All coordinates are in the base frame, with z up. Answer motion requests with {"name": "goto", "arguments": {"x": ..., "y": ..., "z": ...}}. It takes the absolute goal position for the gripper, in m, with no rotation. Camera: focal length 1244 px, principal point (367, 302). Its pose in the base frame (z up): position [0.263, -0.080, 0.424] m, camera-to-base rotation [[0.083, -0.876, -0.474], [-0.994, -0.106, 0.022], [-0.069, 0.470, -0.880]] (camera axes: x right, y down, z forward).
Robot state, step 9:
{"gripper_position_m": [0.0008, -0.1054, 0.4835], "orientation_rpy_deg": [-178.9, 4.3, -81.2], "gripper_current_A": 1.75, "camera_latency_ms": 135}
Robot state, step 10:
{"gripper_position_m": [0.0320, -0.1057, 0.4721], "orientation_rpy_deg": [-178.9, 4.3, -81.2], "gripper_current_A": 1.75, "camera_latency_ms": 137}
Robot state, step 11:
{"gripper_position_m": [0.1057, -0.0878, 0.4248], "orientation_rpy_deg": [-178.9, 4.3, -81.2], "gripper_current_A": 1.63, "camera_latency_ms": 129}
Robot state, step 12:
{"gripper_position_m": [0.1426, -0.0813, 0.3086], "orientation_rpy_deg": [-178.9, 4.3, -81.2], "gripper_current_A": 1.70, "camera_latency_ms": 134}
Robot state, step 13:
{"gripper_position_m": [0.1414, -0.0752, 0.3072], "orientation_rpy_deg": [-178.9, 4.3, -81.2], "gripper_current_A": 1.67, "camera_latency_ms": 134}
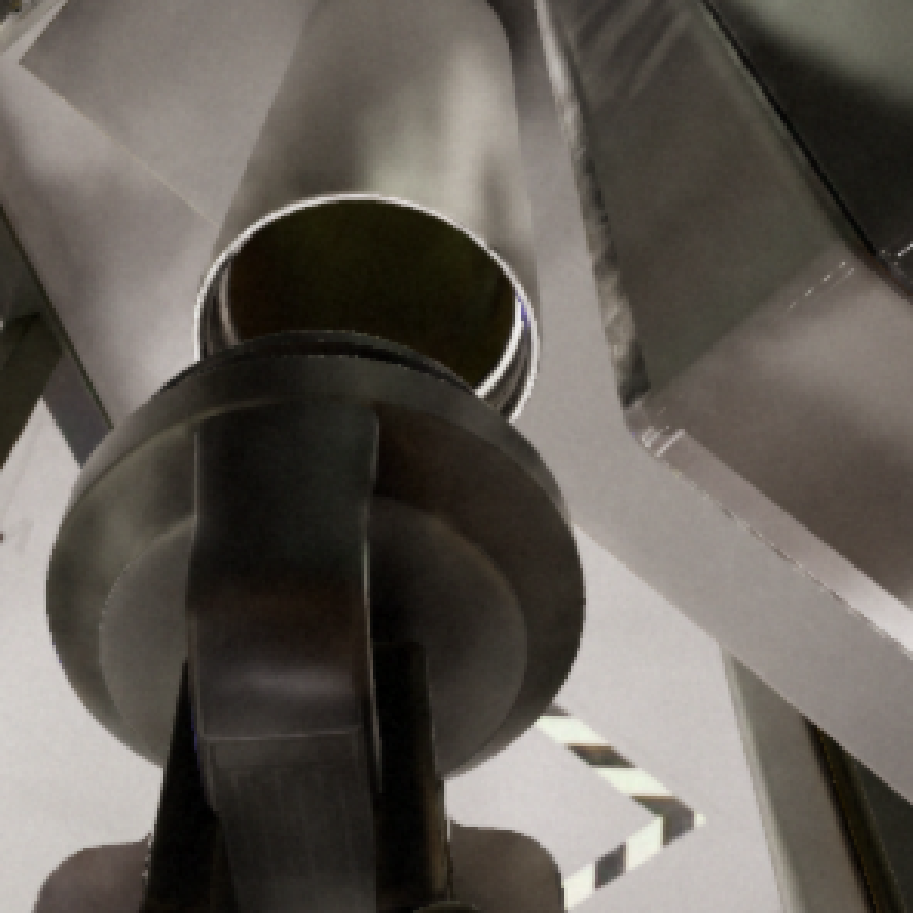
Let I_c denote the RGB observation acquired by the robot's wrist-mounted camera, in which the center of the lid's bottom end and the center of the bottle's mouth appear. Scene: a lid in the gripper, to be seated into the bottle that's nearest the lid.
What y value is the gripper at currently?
-0.0752

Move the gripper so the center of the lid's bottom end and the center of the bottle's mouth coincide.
{"name": "goto", "arguments": {"x": 0.1291, "y": -0.0783, "z": 0.2408}}

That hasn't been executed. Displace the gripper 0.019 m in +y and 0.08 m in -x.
{"name": "goto", "arguments": {"x": 0.0614, "y": -0.0562, "z": 0.3072}}

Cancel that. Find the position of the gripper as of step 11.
[0.1057, -0.0878, 0.4248]
